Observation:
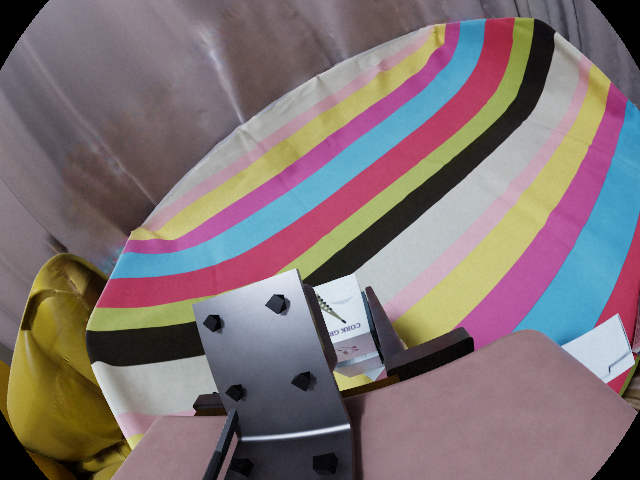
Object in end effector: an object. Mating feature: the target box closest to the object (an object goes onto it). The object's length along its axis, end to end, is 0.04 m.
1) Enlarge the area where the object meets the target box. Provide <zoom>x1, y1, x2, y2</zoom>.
<zoom>270, 290, 420, 440</zoom>
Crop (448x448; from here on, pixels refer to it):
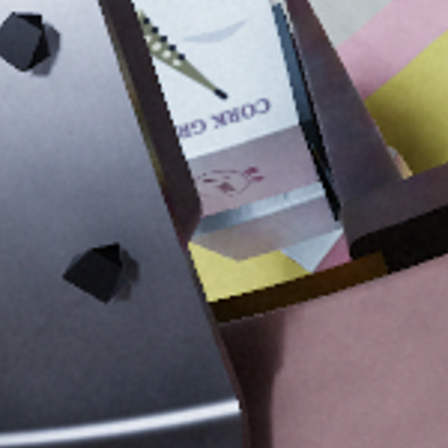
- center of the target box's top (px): (240, 131)
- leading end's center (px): (231, 127)
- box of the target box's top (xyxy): [155, 25, 342, 241]
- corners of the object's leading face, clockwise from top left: (140, 80), (288, 31), (334, 177), (167, 226)
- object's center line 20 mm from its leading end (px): (208, 97)
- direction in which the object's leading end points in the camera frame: [0.33, 0.63, 0.70]
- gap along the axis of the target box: 5 mm
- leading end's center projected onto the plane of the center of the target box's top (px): (239, 134)
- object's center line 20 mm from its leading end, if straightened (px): (195, 97)
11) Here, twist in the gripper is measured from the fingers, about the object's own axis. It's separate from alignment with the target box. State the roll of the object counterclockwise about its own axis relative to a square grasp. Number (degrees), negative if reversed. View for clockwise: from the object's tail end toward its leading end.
0
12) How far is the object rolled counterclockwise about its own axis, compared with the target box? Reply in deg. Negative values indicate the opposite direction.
+1
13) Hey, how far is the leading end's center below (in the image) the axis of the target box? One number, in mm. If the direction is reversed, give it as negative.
+1
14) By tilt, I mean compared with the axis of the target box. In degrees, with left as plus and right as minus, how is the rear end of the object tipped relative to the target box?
-9°
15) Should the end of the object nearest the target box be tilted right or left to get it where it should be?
right
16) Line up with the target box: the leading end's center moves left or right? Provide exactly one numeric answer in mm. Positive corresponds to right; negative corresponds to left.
0
